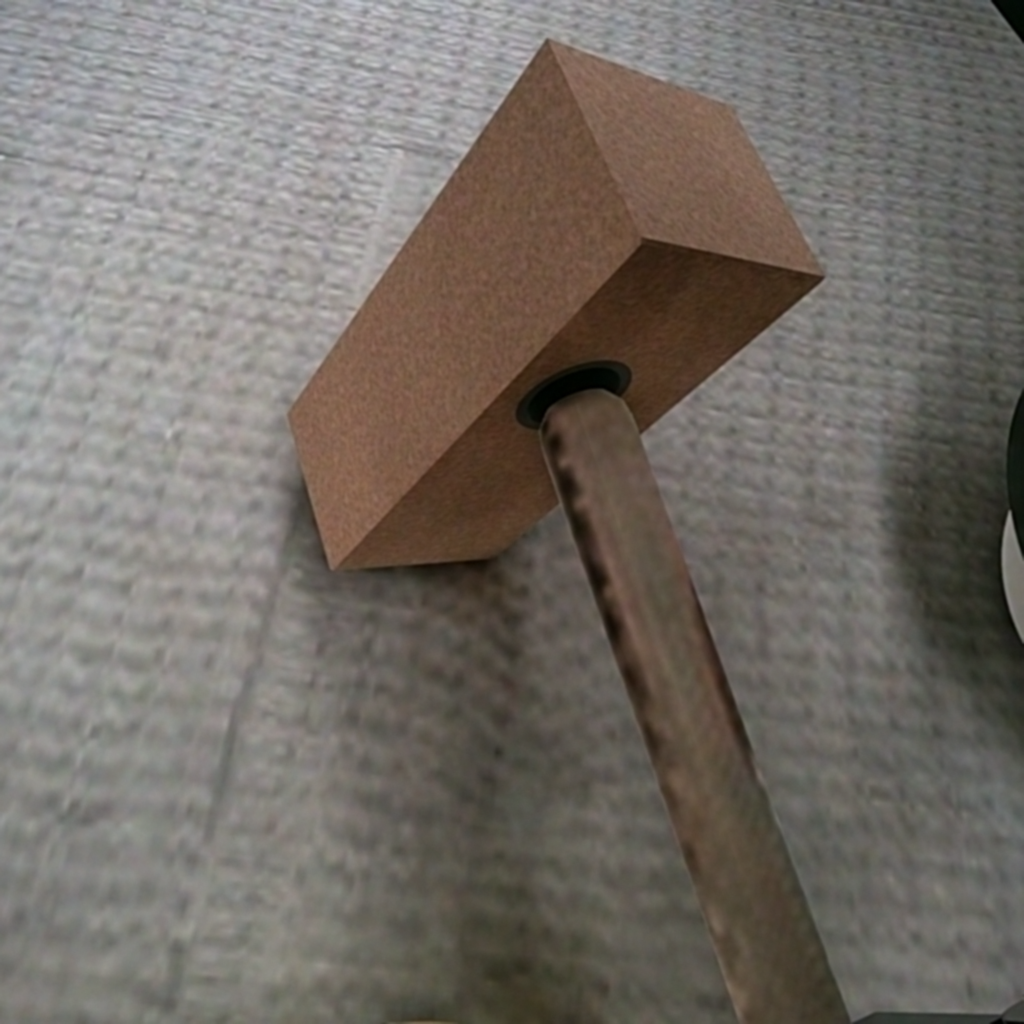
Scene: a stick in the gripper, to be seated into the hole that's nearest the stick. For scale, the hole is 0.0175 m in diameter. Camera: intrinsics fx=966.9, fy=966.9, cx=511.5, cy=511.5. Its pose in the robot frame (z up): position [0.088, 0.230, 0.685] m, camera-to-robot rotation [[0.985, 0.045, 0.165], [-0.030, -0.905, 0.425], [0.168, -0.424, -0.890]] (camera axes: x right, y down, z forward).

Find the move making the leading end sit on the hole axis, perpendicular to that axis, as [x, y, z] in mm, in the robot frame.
[-0.2, -0.1, 0.4]
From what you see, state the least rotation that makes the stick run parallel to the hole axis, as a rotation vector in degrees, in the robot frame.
[-8, -2, -1]
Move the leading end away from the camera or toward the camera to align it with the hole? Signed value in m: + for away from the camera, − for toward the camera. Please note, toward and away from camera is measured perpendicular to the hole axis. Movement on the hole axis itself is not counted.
-0.0004
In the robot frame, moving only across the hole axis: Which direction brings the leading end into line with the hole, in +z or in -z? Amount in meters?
+z, 0.0004 m
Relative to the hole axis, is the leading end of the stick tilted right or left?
Right
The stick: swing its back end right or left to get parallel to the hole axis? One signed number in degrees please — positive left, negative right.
-3
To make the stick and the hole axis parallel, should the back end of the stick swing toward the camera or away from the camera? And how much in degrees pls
Toward, 8°
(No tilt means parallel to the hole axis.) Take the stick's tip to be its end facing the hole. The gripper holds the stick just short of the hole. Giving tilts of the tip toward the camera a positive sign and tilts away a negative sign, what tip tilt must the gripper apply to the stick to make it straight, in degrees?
-8°
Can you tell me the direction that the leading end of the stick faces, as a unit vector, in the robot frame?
[-0.30, 0.94, 0.14]
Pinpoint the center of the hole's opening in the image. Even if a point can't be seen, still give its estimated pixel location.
[574, 396]
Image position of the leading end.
[576, 403]
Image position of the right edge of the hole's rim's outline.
[620, 377]
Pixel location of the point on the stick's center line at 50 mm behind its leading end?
[673, 676]
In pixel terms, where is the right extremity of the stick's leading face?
[613, 389]
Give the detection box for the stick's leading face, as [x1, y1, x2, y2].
[539, 385, 613, 420]
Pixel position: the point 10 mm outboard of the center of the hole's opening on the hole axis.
[593, 445]
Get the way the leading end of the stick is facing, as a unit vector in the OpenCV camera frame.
[-0.30, -0.93, 0.23]
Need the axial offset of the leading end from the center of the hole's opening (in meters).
0.0012 m
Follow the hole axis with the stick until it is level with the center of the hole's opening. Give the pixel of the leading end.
[574, 397]
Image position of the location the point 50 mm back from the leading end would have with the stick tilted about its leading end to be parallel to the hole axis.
[685, 668]
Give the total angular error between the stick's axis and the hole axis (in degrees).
8°
